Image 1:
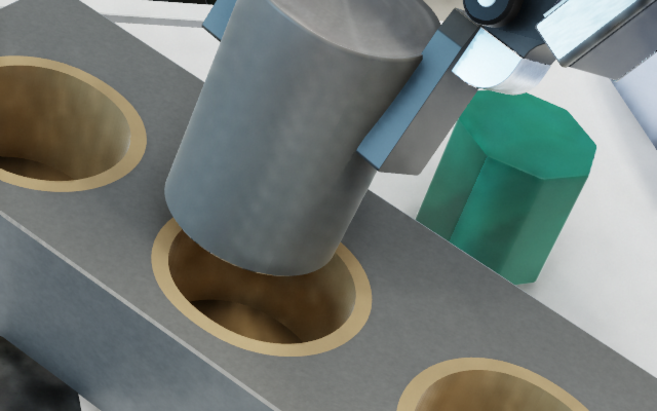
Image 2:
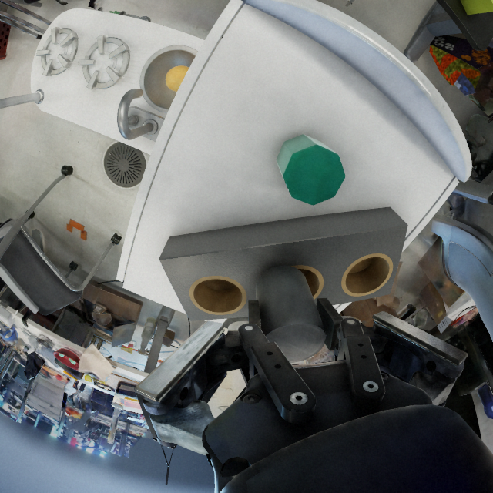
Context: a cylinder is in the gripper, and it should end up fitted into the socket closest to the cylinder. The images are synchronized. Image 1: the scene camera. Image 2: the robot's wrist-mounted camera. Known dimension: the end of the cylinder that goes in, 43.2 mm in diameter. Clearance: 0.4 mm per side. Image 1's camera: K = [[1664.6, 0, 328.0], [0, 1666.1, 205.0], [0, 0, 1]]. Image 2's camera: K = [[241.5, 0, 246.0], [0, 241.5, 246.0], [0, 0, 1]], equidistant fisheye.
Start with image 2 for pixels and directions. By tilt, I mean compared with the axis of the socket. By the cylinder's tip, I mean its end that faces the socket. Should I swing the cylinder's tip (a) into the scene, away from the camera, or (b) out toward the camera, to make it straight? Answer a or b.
b
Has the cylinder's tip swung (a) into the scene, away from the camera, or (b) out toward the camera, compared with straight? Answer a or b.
a
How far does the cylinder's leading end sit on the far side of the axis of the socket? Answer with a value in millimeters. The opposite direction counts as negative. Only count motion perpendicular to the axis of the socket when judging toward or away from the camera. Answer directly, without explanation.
-9.6
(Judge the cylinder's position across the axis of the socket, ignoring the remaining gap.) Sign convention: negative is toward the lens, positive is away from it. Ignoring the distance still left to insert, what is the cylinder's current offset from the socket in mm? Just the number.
-9.6
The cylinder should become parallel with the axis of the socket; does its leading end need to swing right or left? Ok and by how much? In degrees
Right, 3°
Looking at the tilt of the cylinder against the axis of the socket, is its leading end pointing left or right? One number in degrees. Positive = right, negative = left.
-3
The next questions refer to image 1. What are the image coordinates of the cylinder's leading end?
(250, 217)
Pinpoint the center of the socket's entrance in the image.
(263, 274)
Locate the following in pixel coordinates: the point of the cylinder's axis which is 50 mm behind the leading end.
(329, 43)
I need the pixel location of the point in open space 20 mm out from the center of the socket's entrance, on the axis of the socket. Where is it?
(286, 210)
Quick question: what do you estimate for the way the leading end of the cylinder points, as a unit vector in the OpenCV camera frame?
[-0.37, 0.76, 0.53]
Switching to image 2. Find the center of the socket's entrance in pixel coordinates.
(294, 288)
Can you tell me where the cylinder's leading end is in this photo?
(281, 286)
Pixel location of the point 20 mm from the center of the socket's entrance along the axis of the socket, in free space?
(298, 305)
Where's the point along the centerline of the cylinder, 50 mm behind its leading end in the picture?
(290, 332)
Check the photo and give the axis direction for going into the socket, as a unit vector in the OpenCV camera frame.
[0.01, -0.58, 0.82]
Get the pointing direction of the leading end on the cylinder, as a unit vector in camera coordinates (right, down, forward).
[-0.01, -0.48, 0.88]
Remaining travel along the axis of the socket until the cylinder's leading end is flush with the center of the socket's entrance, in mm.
4.6 mm
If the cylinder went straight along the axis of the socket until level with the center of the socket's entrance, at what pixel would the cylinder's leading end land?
(280, 282)
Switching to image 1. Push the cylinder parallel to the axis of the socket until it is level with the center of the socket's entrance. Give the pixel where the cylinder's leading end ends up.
(245, 231)
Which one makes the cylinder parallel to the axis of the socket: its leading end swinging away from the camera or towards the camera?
Away
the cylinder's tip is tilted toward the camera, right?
yes
